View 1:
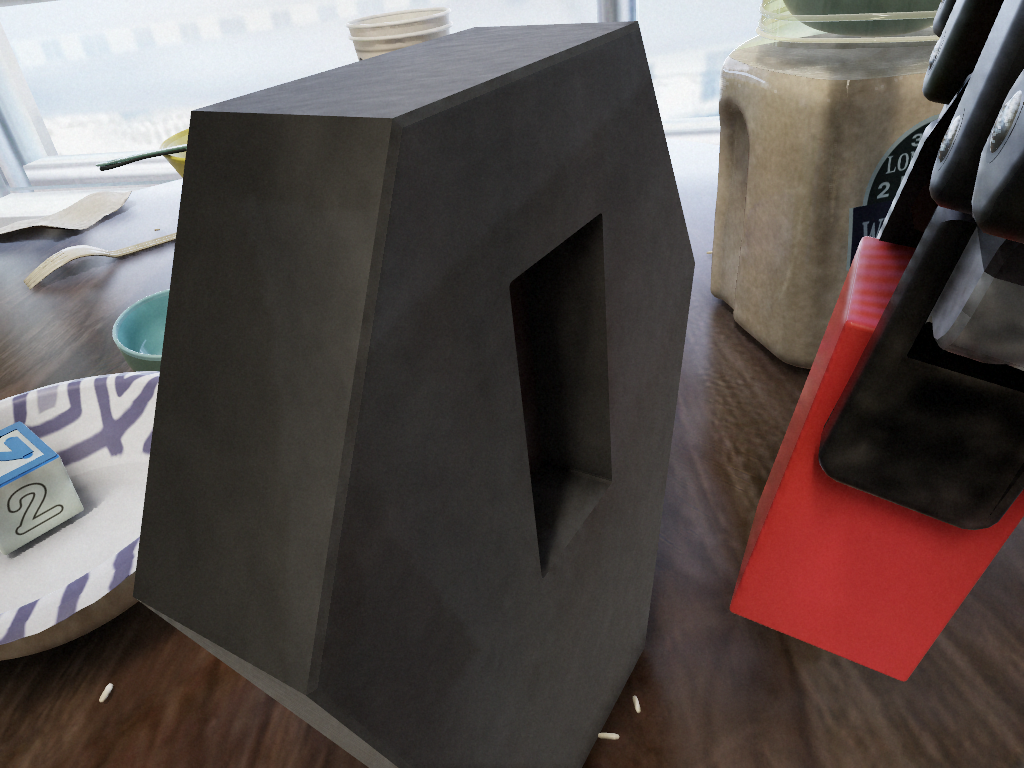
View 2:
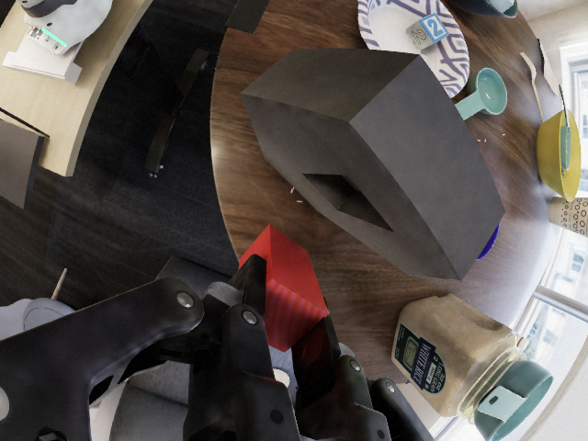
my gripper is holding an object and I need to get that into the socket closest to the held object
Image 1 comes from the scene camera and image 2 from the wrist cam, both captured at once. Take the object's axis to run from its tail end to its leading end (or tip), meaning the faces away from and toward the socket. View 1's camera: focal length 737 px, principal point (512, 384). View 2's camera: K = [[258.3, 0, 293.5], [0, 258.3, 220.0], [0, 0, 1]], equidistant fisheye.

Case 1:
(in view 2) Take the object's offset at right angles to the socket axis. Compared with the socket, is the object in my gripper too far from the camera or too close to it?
It's too far from the camera.
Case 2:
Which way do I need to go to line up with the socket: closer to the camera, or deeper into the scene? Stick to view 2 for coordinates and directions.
Closer to the camera.
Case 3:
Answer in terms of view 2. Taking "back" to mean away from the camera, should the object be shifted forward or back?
forward
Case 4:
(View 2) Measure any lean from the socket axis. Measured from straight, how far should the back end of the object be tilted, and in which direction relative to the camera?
12°, toward the camera
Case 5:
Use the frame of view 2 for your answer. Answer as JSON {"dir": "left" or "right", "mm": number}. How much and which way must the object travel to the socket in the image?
{"dir": "left", "mm": 5.0}
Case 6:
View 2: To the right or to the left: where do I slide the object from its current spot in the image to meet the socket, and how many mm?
To the left, 5.0 mm
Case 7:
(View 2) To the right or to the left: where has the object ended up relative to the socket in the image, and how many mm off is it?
To the right, 5.0 mm
